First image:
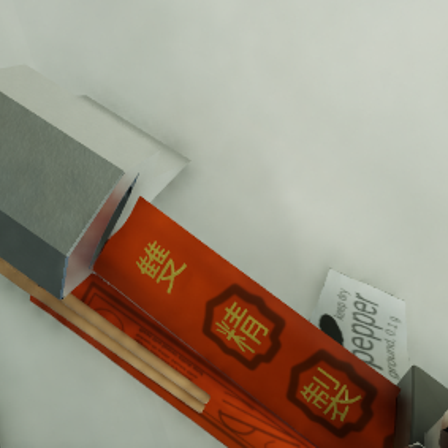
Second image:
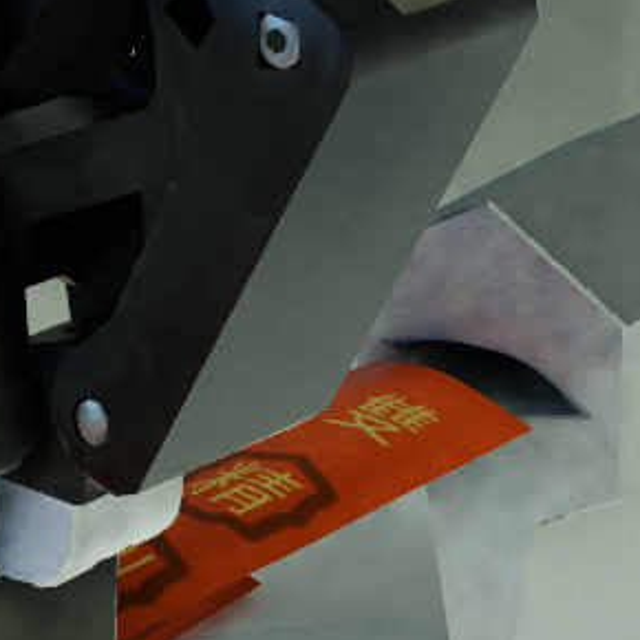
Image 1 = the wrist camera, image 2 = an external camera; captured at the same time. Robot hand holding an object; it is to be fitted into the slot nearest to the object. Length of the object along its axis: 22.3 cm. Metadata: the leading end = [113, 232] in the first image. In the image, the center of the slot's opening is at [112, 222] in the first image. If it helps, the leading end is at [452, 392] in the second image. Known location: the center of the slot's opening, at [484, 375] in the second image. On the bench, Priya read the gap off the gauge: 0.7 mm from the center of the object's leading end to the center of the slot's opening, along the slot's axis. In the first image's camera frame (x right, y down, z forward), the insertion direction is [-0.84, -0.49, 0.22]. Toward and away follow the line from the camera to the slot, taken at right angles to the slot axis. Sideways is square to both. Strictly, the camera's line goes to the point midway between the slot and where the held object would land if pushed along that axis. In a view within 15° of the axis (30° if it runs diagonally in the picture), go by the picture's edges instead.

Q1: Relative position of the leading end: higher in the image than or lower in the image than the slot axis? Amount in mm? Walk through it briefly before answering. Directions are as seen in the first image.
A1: Leading end at [113, 232], slot at [112, 222]
Gap along the axis ≈ 0.7 mm
Pushed straight in, it lands at [111, 231]
Its miss has a component of 8.0 px down in the image
Scale that way ≈ 3.8 px/mm
Offset = 8.0 / 3.8 = 2.1 mm
So: lower, 2.1 mm
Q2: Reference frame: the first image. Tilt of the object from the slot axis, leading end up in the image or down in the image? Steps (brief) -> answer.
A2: Leading end at [113, 232]
50 mm back along its center line: [264, 348]
If it were straight, that would be at [270, 337]
The difference has a component of 12.3 px down in the image
At about 4.05 px/mm, that's 12.3 / 4.05 = 3.0 mm
Its tail end leans asin(3.0 / 50) = 3° that way, so its leading end points up in the image
So: up
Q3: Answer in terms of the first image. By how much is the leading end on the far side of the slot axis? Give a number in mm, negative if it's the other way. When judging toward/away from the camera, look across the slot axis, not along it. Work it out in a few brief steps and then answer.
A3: The first image: leading end at [113, 232], slot at [112, 222]
The second image: leading end at [452, 392], slot at [484, 375]
Let g be the gap along the axis, d the offset away from the first image's camera, and s the offset downward in the first image
s ≈ 2.1 mm
In the first image it looks 1.7 mm out along the axis: 0.98 g + 0.21 d = 1.7
In the second image it looks 4.6 mm out along the axis: 0.66 g + 0.71 d + 0.25 s = 4.6
Solving: g = 0.6 mm, d = 5.2 mm
So: 5.2
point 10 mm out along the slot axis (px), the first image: [143, 242]
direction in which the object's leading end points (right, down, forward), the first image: [-0.81, -0.54, 0.23]
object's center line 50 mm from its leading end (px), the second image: [187, 522]
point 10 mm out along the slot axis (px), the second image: [438, 402]
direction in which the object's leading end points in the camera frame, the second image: [0.66, -0.30, 0.69]
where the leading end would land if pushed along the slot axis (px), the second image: [455, 390]
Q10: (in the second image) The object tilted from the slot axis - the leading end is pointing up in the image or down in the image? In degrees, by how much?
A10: down, 3°
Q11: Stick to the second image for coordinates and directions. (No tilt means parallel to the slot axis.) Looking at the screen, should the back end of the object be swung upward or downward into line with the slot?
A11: downward
